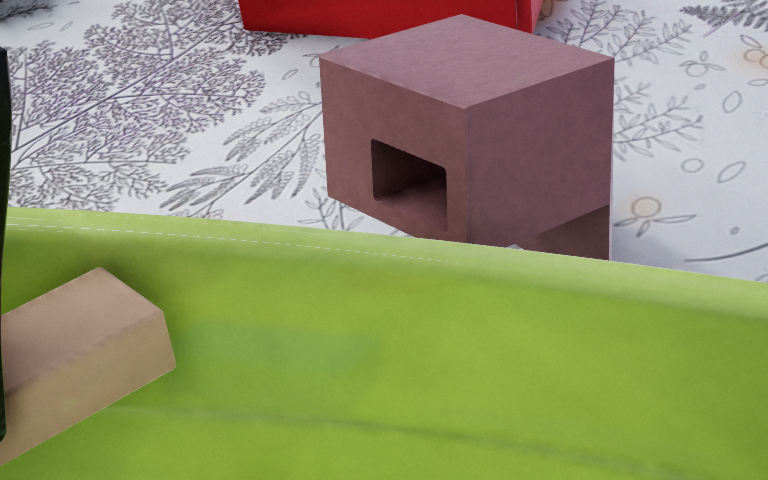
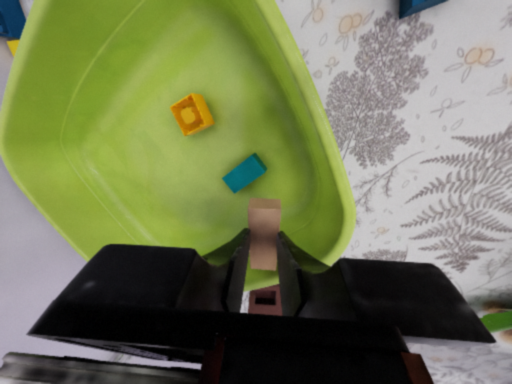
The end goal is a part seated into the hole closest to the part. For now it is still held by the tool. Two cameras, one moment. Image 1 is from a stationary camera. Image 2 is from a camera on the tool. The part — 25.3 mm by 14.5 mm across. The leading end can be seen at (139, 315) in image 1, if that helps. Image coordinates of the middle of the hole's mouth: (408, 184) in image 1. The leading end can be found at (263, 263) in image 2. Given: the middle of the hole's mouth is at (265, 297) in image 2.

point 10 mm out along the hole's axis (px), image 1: (375, 196)
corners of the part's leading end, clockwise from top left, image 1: (100, 263), (164, 309), (179, 368), (116, 320)
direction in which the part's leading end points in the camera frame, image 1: [0.76, -0.42, 0.50]
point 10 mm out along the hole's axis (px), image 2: (265, 294)
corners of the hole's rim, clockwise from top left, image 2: (254, 289), (275, 290), (276, 305), (254, 303)
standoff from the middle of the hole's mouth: 75.4 mm
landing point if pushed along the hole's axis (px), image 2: (262, 292)
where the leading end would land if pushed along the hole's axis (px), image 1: (417, 209)
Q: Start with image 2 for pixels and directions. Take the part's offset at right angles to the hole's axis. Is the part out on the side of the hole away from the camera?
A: Yes
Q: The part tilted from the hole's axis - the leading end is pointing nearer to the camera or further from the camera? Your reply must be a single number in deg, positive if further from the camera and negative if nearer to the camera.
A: -8
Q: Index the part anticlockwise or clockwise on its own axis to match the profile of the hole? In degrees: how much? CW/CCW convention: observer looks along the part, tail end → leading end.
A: 2° anticlockwise
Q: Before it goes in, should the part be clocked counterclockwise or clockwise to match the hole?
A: counterclockwise
